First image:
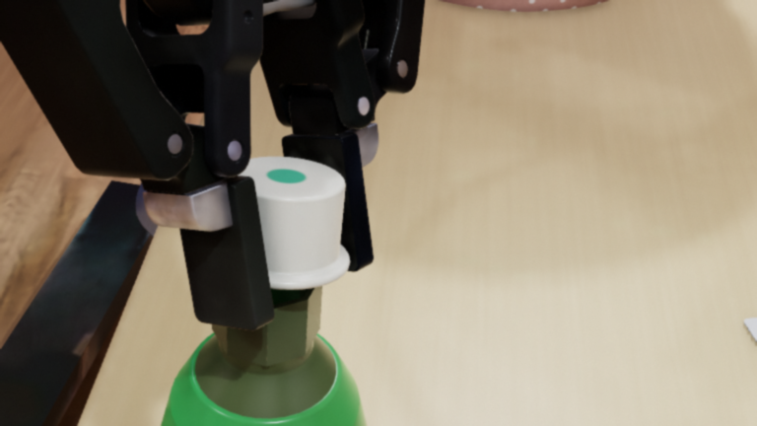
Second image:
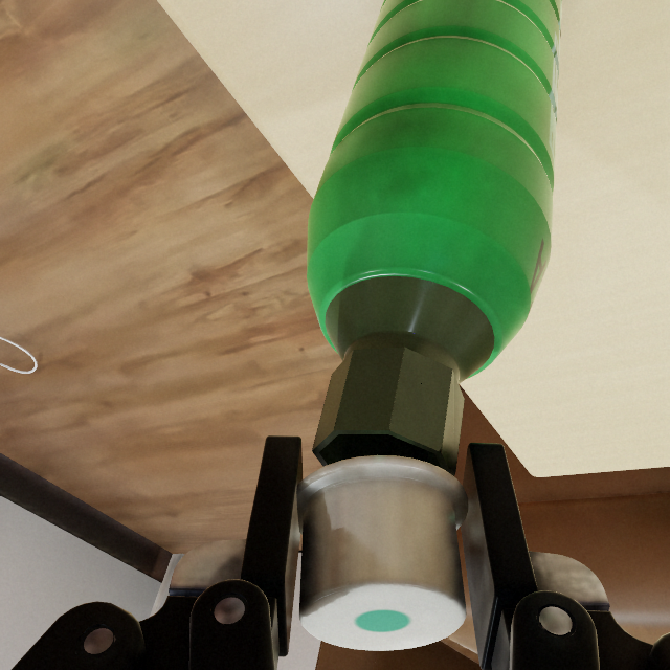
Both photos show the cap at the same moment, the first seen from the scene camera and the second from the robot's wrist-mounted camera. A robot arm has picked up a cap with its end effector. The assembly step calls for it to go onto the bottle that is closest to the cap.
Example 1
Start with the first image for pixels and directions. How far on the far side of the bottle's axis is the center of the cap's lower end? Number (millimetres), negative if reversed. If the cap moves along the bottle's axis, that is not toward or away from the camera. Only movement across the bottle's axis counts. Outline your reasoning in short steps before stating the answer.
The first image: leading end at [280, 259], bottle at [267, 273]
The second image: leading end at [377, 504], bottle at [382, 465]
Let g be the gap along the axis, d the offset away from the first image's camera, and s the offset to the right in the first image
s ≈ 3.3 mm
In the first image it looks 3.7 mm out along the axis: 0.77 g + 0.63 d = 3.7
In the second image it looks 7.8 mm out along the axis: 0.89 g - 0.31 d + 0.32 s = 7.8
Solving: g = 6.7 mm, d = -2.4 mm
Final answer: -2.4
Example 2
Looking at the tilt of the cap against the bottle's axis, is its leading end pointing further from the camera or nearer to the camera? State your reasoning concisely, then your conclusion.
Leading end at [280, 259]
20 mm back along its center line: [285, 188]
If it were straight, that would be at [281, 197]
The difference has a component of 10.9 px further from the camera
At about 2.3 px/mm, that's 10.9 / 2.3 = 4.7 mm
Its rear end leans asin(4.7 / 20) = 14° that way, so its leading end points nearer to the camera
Final answer: nearer
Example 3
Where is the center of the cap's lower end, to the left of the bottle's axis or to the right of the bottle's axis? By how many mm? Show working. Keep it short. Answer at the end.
Leading end at [280, 259], bottle at [267, 273]
Gap along the axis ≈ 6.7 mm
Pushed straight on, it lands at [279, 279]
Its miss has a component of 12.7 px to the right
Scale that way ≈ 3.8 px/mm
Offset = 12.7 / 3.8 = 3.3 mm
Final answer: right, 3.3 mm
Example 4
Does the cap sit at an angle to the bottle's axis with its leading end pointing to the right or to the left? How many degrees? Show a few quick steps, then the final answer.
Leading end at [280, 259]
20 mm back along its center line: [285, 188]
If it were straight, that would be at [281, 197]
The difference has a component of 3.7 px to the right
At about 3.99 px/mm, that's 3.7 / 3.99 = 0.9 mm
Its rear end leans asin(0.9 / 20) = 3° that way, so its leading end points to the left
Final answer: left, 3 degrees
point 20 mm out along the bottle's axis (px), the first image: [268, 213]
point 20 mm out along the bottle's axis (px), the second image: [364, 561]
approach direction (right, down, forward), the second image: [0.21, -0.78, 0.59]
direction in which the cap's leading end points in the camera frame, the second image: [0.00, -0.72, 0.70]
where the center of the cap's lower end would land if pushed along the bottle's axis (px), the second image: [383, 474]
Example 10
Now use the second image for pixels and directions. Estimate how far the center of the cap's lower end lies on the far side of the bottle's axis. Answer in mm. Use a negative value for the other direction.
4.0
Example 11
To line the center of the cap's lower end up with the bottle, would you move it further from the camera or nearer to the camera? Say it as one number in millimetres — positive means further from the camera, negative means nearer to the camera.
-4.0
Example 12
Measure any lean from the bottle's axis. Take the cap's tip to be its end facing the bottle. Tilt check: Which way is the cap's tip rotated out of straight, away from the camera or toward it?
The tip is rotated 8° away from the camera.
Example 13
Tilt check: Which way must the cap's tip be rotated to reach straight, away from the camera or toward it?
The tip must be rotated 8° toward the camera.
